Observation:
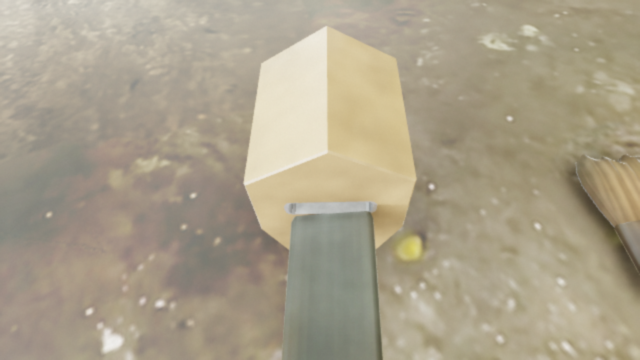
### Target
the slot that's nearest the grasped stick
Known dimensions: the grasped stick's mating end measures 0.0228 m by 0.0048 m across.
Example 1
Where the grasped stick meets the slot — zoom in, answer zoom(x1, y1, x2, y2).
zoom(200, 150, 410, 360)
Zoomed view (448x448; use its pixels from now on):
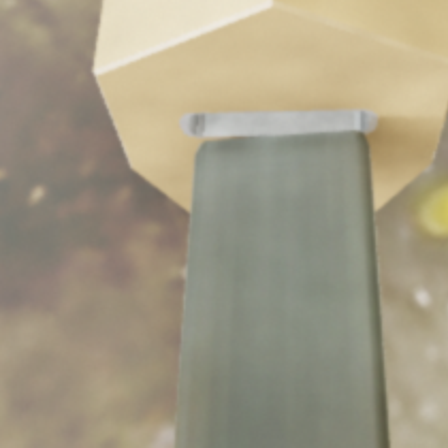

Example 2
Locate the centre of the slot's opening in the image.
x=278, y=124

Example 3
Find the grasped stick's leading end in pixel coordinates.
x=281, y=141

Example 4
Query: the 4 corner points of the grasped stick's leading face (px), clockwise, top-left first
x=193, y=139, x=367, y=126, x=369, y=143, x=201, y=155

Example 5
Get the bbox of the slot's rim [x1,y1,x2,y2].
[185, 110, 371, 136]

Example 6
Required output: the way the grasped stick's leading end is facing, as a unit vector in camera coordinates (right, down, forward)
[0.02, -0.83, 0.56]

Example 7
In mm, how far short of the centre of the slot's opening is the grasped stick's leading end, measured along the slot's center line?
3 mm

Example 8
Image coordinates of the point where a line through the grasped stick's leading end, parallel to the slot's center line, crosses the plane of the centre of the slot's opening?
x=281, y=123

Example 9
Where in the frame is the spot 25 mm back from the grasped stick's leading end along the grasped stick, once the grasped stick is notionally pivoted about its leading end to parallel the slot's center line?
x=284, y=337

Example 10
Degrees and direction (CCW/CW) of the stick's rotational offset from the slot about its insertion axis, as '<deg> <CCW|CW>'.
8 CCW

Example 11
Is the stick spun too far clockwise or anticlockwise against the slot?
anticlockwise

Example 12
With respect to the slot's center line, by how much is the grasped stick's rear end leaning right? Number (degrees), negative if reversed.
-1

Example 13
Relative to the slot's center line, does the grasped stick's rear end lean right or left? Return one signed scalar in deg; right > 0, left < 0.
-1

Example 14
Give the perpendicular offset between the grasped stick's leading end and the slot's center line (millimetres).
0 mm
